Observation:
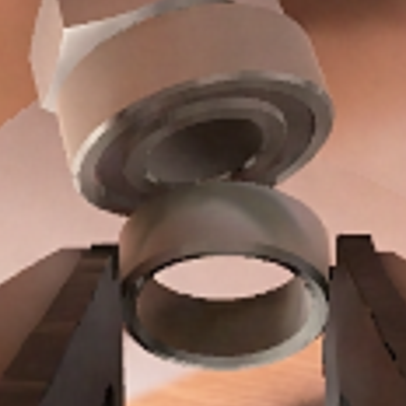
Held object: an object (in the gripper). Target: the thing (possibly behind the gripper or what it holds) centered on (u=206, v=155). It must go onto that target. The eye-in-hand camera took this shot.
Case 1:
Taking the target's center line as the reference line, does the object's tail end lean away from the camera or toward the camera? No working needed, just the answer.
Toward
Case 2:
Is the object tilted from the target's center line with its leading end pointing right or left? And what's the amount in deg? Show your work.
Leading end at (223, 245)
10 mm back along its center line: (224, 346)
If it were straight, that would be at (253, 356)
The difference has a component of 25.0 px left
At about 12.72 px/mm, that's 25.0 / 12.72 = 2.0 mm
Its tail end leans asin(2.0 / 10) = 12° that way, so its leading end points right
=> Right, 12 degrees
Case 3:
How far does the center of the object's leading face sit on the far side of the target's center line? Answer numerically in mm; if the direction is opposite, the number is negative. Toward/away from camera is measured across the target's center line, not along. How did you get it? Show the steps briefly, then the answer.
Leading end at (223, 245), target at (206, 155)
Gap along the axis ≈ 4.2 mm
Pushed straight on, it lands at (211, 201)
Its miss has a component of 45.1 px away from the camera
Scale that way ≈ 5.63 px/mm
Offset = 45.1 / 5.63 = 8.0 mm
=> 8.0
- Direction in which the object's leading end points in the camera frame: [0.00, -0.73, 0.68]
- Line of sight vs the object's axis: 52 degrees
